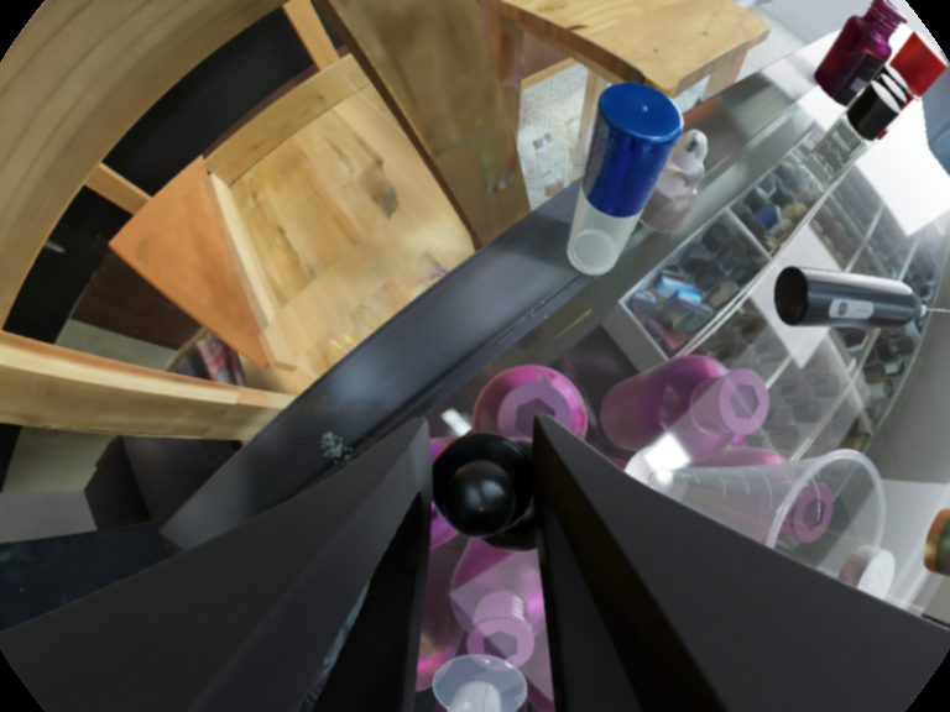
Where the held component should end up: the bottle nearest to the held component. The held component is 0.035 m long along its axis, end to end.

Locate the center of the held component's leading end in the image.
(484, 477)

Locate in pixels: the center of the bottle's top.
(516, 515)

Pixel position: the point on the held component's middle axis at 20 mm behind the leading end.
(480, 492)

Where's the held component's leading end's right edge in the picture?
(531, 476)

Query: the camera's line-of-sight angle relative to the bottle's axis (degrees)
13.5°

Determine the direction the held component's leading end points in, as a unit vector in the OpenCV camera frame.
[0.05, 0.17, 0.98]

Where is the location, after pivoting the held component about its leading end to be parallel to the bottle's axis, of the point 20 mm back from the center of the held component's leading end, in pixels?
(473, 491)

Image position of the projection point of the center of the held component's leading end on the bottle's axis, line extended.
(516, 519)

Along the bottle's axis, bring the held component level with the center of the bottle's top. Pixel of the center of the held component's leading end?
(485, 475)

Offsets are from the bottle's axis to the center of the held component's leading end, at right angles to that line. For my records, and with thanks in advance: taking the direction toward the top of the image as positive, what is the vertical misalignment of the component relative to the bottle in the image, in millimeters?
+10.2 mm

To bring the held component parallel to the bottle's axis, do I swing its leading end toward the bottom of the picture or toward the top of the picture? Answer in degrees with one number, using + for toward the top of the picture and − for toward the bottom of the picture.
-0.3

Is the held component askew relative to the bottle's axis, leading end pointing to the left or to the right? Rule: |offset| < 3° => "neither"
Left

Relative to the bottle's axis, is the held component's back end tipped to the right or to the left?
Right

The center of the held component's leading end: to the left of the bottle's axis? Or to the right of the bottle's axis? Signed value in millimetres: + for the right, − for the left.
-7.6

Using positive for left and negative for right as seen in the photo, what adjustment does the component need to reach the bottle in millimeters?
-7.6 mm

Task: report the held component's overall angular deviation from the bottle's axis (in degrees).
3.8°
